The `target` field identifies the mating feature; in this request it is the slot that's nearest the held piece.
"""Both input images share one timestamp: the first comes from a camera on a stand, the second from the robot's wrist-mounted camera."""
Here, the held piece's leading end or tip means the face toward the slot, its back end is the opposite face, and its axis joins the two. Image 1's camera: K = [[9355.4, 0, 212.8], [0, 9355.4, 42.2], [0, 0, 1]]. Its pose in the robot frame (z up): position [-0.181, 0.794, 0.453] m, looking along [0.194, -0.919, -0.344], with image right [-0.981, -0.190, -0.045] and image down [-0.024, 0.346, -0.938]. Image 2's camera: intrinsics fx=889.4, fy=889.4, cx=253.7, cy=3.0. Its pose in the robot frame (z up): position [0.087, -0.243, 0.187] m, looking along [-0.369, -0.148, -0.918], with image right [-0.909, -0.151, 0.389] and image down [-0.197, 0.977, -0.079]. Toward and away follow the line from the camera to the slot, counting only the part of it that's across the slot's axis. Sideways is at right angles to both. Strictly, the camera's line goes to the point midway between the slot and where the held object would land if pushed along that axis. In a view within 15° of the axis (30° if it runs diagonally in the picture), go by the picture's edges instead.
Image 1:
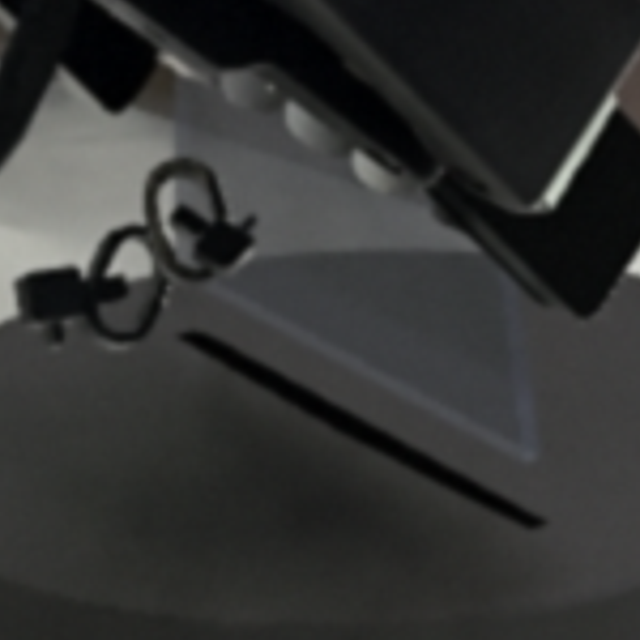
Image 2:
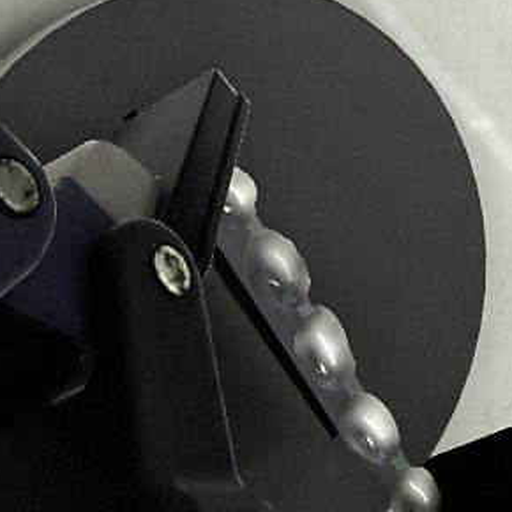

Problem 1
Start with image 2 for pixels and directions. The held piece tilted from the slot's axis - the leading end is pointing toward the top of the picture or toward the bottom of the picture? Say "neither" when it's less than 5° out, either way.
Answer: neither
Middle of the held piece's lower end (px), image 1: (351, 365)
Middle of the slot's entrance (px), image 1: (354, 427)
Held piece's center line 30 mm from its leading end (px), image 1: (328, 134)
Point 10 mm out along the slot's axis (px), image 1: (351, 350)
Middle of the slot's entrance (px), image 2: (235, 280)
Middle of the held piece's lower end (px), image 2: (251, 286)
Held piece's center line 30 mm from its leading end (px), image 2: (318, 339)
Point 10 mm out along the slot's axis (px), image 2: (256, 292)
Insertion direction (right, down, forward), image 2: [-0.39, 0.08, 0.92]
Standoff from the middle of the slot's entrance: 7.9 mm
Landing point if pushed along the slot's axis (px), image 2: (235, 277)
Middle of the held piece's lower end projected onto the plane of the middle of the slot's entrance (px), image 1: (354, 426)
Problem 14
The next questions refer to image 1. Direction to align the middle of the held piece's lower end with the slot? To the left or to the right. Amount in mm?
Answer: 0.0 mm
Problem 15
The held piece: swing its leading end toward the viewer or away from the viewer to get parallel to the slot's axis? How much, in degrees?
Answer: Toward, 2.7°
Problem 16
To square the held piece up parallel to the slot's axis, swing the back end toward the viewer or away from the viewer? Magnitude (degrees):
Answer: Away, 2.7°
